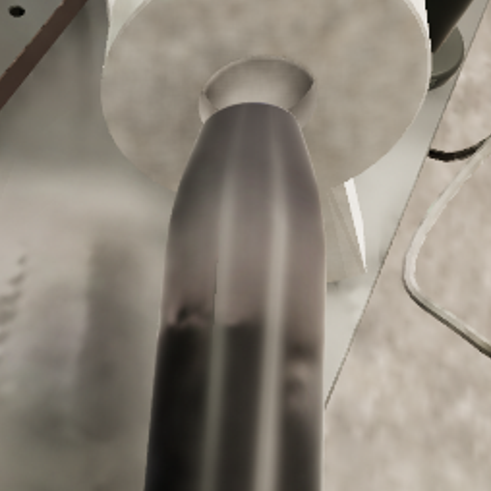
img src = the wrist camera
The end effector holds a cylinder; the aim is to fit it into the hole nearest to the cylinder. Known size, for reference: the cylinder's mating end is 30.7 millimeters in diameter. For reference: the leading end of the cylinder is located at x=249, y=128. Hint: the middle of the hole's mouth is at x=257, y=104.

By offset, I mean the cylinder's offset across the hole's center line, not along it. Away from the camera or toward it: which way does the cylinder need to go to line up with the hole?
away
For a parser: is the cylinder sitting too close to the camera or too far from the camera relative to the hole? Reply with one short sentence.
It is too close to the camera.
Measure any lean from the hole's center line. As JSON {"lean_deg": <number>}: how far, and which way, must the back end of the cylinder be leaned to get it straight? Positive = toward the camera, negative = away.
{"lean_deg": 10}
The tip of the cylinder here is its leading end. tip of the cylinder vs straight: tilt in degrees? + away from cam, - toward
-10°
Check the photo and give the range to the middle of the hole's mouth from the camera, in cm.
20.6 cm
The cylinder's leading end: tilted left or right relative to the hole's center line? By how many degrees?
Right, 2°
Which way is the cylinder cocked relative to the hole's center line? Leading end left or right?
Right
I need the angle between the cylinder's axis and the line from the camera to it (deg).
55°
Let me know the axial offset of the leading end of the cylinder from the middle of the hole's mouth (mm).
11.5 mm
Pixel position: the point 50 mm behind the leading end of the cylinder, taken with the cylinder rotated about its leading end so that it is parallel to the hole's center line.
x=245, y=290
